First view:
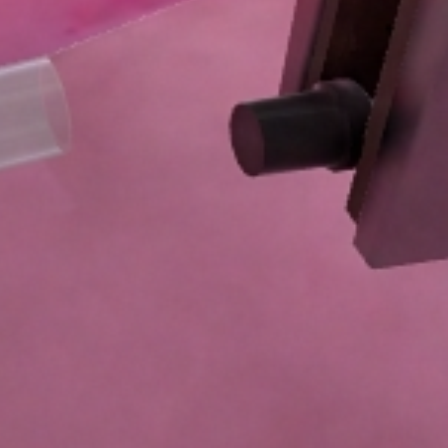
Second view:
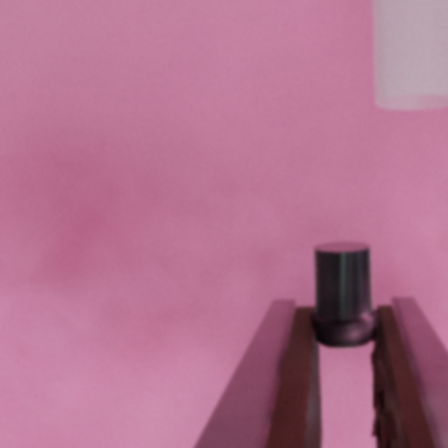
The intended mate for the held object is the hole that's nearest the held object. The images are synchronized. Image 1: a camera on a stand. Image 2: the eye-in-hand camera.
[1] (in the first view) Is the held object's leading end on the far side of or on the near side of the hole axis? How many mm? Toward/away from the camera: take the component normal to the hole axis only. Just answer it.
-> near side, 6 mm
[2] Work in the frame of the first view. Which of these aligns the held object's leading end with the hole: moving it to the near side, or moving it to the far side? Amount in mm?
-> far side, 6 mm
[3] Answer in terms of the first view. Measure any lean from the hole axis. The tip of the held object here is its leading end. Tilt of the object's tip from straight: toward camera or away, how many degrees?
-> Toward, 4°
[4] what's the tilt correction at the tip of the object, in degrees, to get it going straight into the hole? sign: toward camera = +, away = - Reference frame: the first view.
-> -4°
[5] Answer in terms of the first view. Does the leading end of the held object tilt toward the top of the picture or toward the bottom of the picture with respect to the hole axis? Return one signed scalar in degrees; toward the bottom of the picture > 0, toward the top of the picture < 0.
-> -5
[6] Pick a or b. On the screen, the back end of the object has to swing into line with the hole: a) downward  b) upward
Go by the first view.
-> b
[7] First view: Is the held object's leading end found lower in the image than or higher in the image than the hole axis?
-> lower
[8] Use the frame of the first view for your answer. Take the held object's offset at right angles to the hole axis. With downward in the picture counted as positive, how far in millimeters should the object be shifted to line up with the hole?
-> -8 mm
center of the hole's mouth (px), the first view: [54, 104]
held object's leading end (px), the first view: [246, 140]
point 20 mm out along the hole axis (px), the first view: [244, 58]
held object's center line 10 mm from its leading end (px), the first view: [341, 125]
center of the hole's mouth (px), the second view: [417, 102]
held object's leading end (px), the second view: [342, 246]
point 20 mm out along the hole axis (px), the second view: [419, 280]
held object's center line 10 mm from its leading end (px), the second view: [344, 324]
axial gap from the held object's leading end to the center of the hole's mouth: 16 mm
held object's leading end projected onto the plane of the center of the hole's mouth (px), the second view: [335, 107]
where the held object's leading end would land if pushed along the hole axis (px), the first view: [89, 180]
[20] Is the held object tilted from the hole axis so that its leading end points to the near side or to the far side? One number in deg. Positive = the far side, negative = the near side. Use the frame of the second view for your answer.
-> -6
